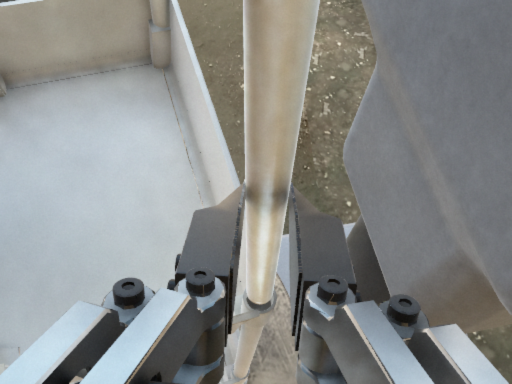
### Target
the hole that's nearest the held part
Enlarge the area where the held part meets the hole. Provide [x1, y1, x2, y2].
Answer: [200, 240, 300, 340]
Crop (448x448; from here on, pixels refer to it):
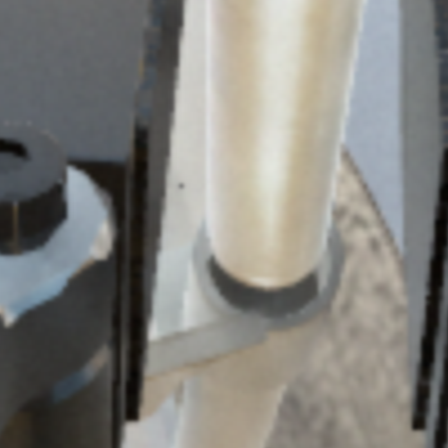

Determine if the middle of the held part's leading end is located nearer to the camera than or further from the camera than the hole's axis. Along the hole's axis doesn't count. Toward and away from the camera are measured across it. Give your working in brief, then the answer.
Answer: Bottom at (268, 230), hole at (269, 255)
Gap along the axis ≈ 3.2 mm
Pushed straight in, it lands at (266, 238)
Its miss has a component of 15.5 px further from the camera
Scale that way ≈ 8.1 px/mm
Offset = 15.5 / 8.1 = 1.9 mm
Answer: further

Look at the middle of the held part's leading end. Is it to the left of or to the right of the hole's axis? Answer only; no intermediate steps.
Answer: left

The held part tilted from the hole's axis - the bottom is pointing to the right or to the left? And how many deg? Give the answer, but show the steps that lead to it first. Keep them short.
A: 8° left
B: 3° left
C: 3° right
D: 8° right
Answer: Bottom at (268, 230)
50 mm back along its center line: (278, 85)
If it were straight, that would be at (307, 78)
The difference has a component of 25.8 px to the left
At about 10.13 px/mm, that's 25.8 / 10.13 = 2.5 mm
Its upper end leans asin(2.5 / 50) = 3° that way, so its bottom points to the right
Answer: C

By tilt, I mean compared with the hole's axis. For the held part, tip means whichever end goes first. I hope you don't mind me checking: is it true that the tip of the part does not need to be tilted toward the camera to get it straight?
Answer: No

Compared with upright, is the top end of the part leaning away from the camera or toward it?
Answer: toward

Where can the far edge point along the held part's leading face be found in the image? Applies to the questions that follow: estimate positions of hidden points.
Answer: (282, 174)

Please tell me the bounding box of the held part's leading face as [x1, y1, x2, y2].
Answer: [208, 172, 328, 290]

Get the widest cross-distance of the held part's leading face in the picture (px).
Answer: 120 px

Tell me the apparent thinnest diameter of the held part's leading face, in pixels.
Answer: 117 px

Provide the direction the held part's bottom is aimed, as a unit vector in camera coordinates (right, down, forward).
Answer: [-0.01, 0.47, 0.88]

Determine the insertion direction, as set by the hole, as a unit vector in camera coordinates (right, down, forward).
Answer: [-0.07, 0.48, 0.87]

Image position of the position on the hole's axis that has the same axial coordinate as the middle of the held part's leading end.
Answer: (271, 247)
